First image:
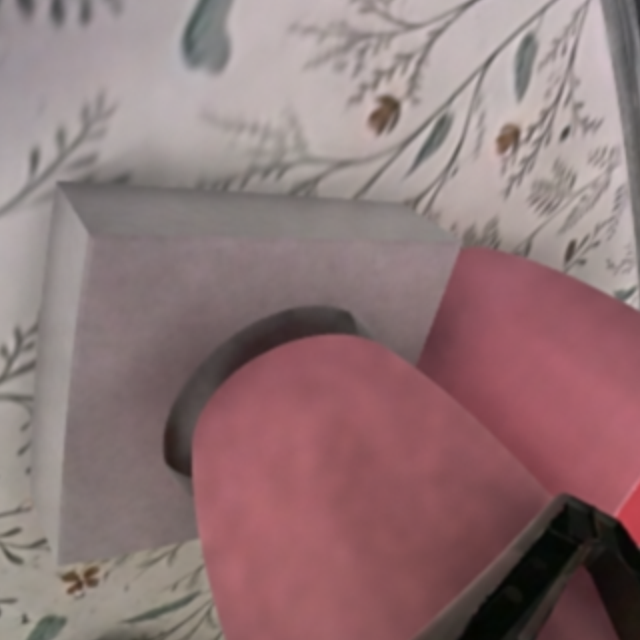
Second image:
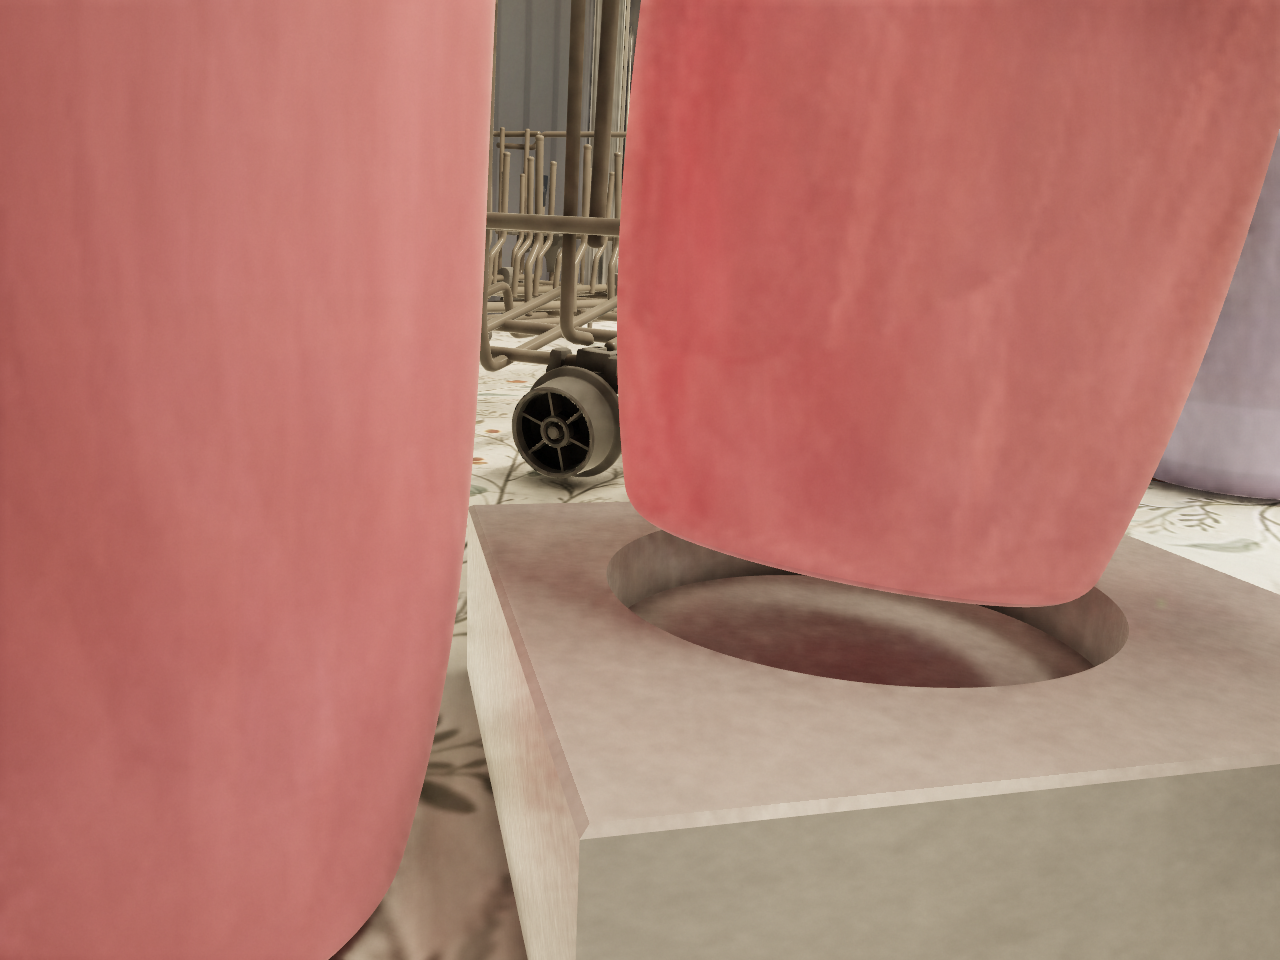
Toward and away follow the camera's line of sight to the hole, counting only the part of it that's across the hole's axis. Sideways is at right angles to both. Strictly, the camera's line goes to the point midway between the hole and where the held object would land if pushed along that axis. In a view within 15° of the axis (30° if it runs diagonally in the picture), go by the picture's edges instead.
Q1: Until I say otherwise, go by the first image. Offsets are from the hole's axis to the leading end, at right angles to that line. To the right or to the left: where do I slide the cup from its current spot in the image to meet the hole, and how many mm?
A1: To the left, 3 mm
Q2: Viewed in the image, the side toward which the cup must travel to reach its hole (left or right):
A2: Left
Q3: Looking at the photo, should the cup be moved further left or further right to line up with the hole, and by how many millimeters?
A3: Further left, 3 mm
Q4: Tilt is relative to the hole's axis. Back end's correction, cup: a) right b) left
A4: a
